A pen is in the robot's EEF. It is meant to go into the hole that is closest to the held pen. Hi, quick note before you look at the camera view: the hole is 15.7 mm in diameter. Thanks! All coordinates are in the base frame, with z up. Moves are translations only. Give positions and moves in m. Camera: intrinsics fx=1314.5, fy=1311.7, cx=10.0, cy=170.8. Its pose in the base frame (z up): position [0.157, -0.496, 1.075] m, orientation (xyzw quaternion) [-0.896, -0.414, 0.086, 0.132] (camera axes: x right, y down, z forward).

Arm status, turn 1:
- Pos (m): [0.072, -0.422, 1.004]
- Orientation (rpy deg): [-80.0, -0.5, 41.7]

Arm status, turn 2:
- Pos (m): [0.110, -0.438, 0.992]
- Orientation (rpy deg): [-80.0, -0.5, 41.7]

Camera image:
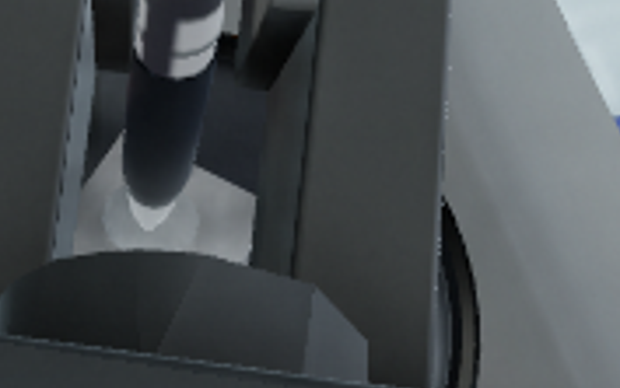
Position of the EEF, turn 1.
[0.072, -0.422, 1.004]
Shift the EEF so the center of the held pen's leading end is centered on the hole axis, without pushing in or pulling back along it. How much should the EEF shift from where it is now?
[-0.003, 0.005, -0.002]
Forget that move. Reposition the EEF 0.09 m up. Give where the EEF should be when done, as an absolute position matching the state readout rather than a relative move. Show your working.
Now at [0.110, -0.438, 0.992]
Move by [0.000, 0.000, 0.090]
x: 0.110 + 0.000 = 0.110
y: -0.438 + 0.000 = -0.438
z: 0.992 + 0.090 = 1.082
Final answer: [0.110, -0.438, 1.082]
